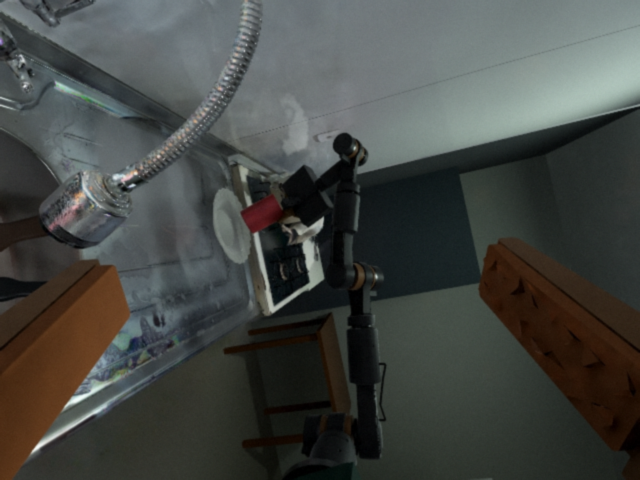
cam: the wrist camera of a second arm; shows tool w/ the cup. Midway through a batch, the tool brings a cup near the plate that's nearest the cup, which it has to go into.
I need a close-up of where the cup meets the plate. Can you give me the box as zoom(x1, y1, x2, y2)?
zoom(200, 180, 330, 310)
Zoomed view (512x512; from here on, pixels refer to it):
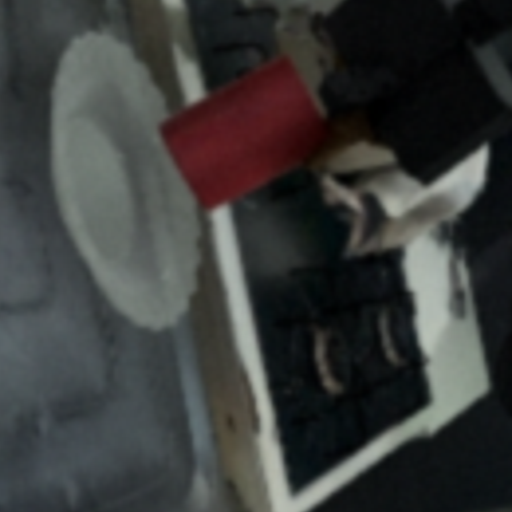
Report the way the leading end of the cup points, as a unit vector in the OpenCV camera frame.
[-0.87, 0.48, -0.05]
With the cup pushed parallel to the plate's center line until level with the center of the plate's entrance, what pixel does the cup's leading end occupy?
(139, 177)
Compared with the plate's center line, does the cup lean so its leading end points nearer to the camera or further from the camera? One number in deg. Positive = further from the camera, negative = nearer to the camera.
-15.1
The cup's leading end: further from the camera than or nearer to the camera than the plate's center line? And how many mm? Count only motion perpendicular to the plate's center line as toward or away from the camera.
Can't tell exactly from this view: probably between 2.0 mm nearer and 26.0 mm further. I'd look again from closer, or from another side.
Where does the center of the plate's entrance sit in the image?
(133, 181)
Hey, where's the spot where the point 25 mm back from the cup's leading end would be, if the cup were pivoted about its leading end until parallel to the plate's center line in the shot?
(214, 160)
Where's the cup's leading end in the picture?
(183, 168)
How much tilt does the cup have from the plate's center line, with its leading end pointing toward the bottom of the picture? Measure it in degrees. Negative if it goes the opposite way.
15.7
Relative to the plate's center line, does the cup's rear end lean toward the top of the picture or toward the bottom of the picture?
Up
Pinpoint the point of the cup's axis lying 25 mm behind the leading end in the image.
(213, 151)
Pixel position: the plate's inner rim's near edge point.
(69, 195)
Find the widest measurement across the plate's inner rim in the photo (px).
284
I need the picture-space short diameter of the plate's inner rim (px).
118
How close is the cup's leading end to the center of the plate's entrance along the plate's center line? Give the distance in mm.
Hard to tell from this far: about 0 to 74 mm. A closer look would help.
